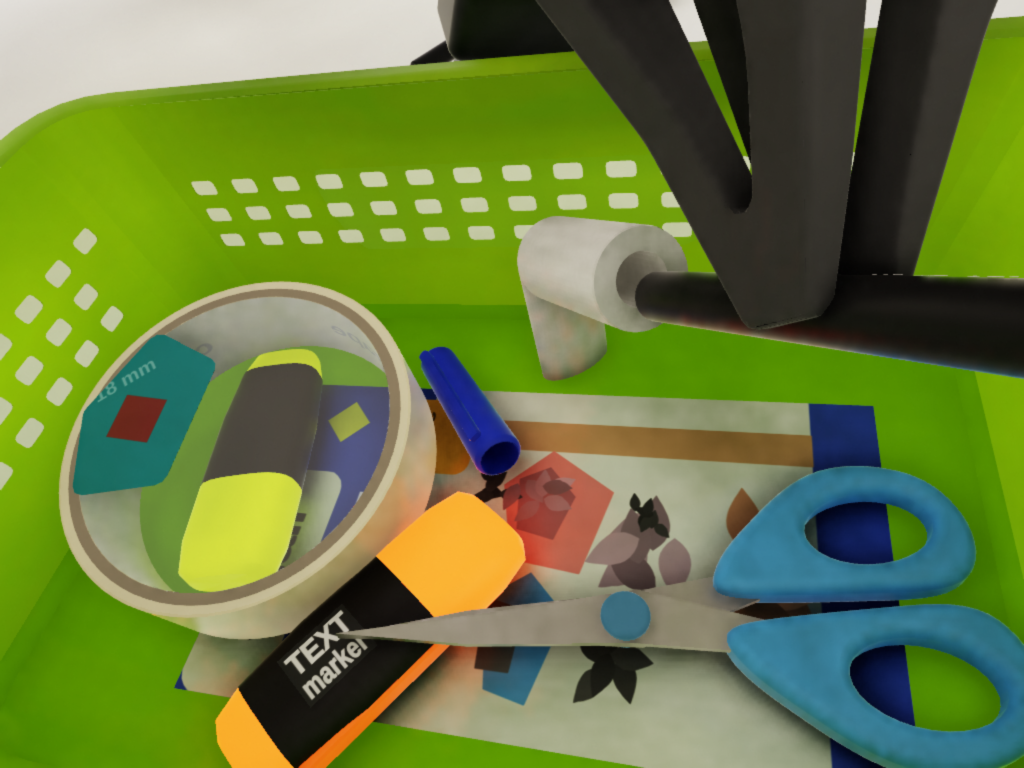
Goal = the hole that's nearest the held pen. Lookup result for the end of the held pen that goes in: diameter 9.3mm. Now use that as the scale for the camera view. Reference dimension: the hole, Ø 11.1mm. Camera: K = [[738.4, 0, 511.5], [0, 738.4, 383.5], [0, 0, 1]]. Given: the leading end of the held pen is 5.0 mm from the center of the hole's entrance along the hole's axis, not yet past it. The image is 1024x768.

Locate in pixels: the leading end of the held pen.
(655, 296)
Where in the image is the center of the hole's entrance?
(642, 279)
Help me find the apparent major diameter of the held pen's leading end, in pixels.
51 px
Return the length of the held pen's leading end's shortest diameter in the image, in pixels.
45 px
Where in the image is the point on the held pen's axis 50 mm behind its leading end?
(847, 312)
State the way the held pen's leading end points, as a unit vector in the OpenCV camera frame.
[-0.29, -0.15, 0.94]
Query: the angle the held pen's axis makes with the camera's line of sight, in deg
28°
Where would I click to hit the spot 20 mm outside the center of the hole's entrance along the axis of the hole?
(699, 293)
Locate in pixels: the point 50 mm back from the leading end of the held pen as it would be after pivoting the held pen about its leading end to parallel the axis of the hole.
(853, 350)
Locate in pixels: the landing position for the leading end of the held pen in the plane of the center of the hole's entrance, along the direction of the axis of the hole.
(642, 292)
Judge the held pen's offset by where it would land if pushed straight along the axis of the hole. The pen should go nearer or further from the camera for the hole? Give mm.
Nearer, 0.9 mm.
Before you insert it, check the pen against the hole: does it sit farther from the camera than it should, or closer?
Farther
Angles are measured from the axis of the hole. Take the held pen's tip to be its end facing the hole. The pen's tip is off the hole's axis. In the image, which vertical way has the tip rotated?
Down
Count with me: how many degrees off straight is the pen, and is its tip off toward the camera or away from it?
3 degrees, away from the camera.
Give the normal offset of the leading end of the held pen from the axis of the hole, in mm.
2.5 mm
